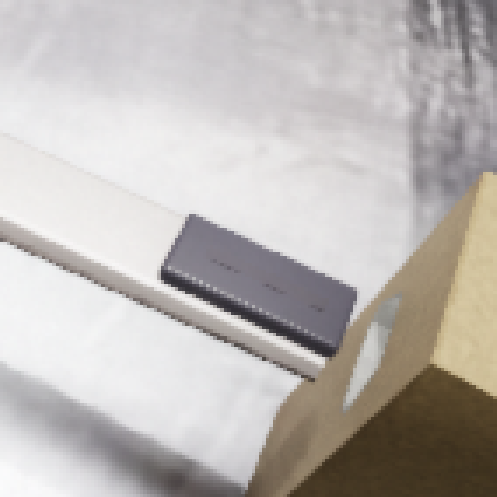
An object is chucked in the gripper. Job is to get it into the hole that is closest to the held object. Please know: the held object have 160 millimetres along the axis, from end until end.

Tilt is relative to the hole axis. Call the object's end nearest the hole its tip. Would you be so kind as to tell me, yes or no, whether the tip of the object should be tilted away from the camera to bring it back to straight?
Yes
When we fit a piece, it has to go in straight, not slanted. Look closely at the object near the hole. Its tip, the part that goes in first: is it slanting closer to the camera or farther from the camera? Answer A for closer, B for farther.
A
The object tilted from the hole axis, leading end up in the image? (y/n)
Yes
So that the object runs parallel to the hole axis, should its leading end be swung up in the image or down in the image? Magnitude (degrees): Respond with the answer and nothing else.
Down, 2.7 degrees
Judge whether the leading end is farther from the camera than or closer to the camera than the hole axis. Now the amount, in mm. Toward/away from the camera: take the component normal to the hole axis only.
Can't tell exactly from this view: somewhere between 2 mm closer and 9 mm farther. I'd look again from closer, or from another side.
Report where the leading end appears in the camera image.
(341, 332)
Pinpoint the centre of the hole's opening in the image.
(373, 345)
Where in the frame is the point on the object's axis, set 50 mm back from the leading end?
(35, 189)
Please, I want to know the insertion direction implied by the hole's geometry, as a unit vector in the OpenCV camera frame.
[0.88, 0.47, 0.07]
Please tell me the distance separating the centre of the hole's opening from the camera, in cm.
14.5 cm
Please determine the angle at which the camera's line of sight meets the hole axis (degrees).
77.7 degrees
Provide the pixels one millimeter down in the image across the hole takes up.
6.7
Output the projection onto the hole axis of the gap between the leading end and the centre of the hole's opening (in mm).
5 mm
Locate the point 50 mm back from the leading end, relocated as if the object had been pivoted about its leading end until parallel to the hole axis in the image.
(39, 173)
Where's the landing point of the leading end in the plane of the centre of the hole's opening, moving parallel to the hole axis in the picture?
(372, 348)
